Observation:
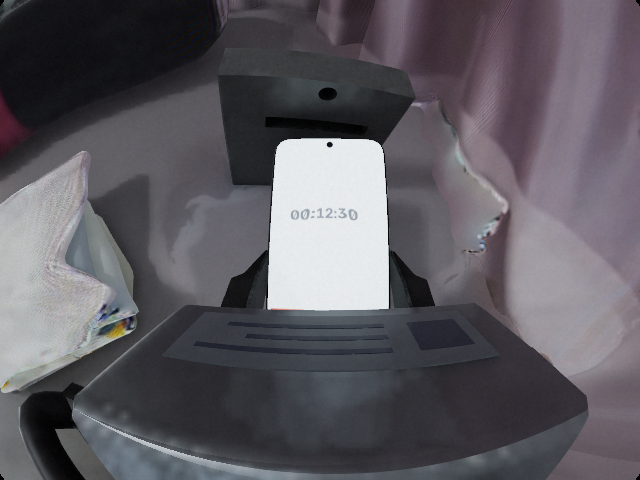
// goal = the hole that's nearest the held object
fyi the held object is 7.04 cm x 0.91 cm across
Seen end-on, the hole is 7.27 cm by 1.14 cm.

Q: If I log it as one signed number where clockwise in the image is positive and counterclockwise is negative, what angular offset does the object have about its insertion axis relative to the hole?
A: -14°
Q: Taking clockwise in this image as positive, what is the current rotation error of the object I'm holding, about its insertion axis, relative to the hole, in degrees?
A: -14°
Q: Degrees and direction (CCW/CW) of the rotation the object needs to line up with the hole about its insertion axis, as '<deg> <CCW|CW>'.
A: 14 CW
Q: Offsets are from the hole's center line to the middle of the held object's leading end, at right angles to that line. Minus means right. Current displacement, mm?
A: -7.6 mm
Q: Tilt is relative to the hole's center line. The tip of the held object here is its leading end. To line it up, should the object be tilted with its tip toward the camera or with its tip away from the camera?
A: Tilt it 5° with its tip away from the camera.
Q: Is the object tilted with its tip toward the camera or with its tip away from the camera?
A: It's tilted 5° with its tip toward the camera.
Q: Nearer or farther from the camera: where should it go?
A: farther
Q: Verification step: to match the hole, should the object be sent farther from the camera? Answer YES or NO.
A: YES
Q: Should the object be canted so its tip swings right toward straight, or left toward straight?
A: Left
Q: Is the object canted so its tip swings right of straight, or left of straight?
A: Right
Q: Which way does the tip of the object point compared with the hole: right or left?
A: Right
